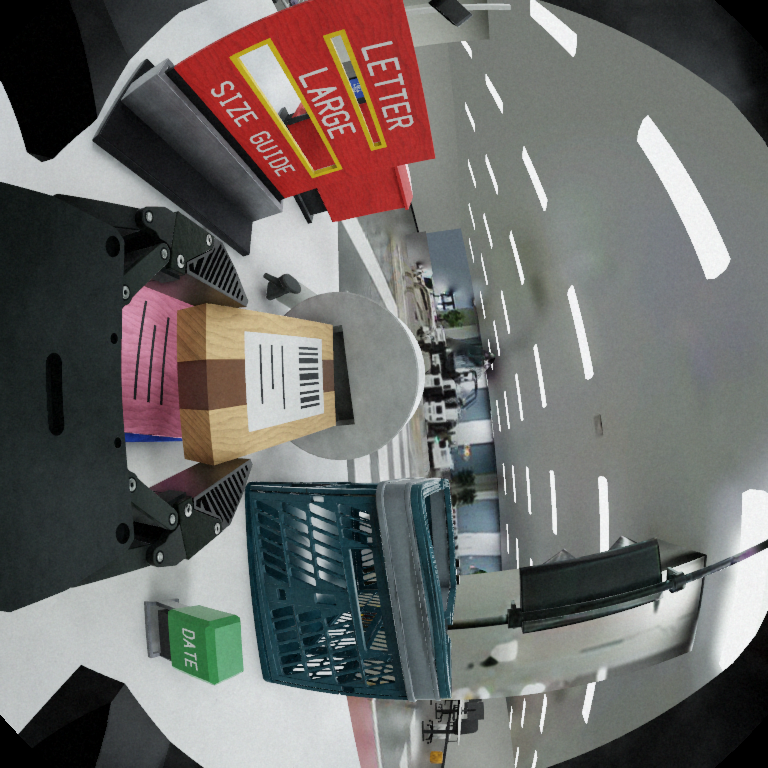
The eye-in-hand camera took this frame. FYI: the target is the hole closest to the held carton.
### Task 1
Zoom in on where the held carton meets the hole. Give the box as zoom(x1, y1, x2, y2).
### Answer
zoom(170, 230, 440, 500)
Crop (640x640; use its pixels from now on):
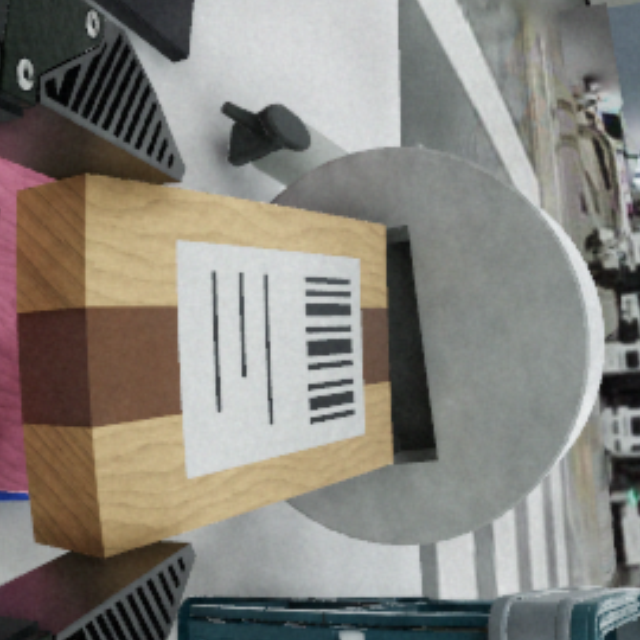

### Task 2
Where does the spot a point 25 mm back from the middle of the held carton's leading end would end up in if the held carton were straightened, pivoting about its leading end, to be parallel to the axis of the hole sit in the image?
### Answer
(327, 347)

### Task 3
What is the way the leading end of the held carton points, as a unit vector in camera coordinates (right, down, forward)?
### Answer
[0.36, -0.06, 0.93]

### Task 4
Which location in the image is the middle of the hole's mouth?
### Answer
(386, 347)

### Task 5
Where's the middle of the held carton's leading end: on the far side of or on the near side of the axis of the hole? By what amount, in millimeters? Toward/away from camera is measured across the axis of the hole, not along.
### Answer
far side, 9.7 mm

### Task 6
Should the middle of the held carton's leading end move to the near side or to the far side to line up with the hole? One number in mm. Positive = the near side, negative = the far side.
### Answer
9.7

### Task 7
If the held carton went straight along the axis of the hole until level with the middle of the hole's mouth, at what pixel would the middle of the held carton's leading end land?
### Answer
(360, 344)

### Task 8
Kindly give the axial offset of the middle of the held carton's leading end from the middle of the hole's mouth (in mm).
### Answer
4.7 mm

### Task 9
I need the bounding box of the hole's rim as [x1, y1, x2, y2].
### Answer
[337, 224, 438, 467]

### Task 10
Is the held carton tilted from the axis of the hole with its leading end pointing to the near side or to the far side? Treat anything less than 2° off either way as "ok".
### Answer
near side

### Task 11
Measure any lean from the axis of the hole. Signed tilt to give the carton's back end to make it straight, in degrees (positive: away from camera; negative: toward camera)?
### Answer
-9°

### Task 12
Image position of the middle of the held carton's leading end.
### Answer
(355, 345)

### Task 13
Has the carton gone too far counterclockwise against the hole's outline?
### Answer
No

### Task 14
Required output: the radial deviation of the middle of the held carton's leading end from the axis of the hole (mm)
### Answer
9.8 mm
